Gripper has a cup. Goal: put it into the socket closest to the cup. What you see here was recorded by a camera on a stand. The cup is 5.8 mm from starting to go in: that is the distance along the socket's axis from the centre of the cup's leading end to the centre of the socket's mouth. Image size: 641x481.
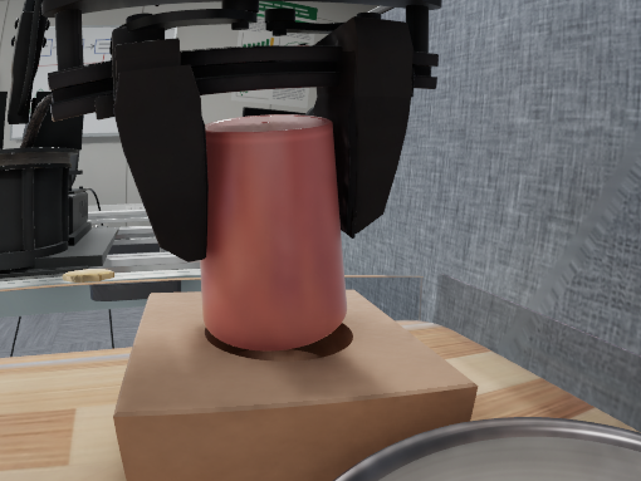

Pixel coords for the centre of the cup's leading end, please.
(274,307)
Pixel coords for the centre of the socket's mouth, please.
(278,330)
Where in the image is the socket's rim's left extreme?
(205,328)
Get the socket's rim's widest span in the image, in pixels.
149
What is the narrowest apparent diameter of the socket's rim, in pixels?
53
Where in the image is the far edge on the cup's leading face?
(274,274)
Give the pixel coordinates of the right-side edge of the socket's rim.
(352,332)
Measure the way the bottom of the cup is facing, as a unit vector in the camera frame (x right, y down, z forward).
[-0.03, 0.84, 0.54]
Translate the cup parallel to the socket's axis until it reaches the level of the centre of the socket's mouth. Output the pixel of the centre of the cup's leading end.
(274,326)
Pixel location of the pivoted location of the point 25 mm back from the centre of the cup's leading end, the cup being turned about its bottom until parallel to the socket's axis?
(278,221)
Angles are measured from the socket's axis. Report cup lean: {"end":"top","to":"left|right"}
{"end":"top","to":"left"}
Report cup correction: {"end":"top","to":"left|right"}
{"end":"top","to":"right"}
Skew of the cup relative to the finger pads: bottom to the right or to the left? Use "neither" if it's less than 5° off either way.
neither
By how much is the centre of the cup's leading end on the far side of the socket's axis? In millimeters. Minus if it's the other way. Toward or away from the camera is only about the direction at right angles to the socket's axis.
3.5
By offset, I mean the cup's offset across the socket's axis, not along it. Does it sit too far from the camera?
Yes.
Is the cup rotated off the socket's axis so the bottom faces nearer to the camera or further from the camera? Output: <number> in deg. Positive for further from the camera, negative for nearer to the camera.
14
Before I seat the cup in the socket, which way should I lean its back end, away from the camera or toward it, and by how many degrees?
Away from the camera, by 14 degrees.
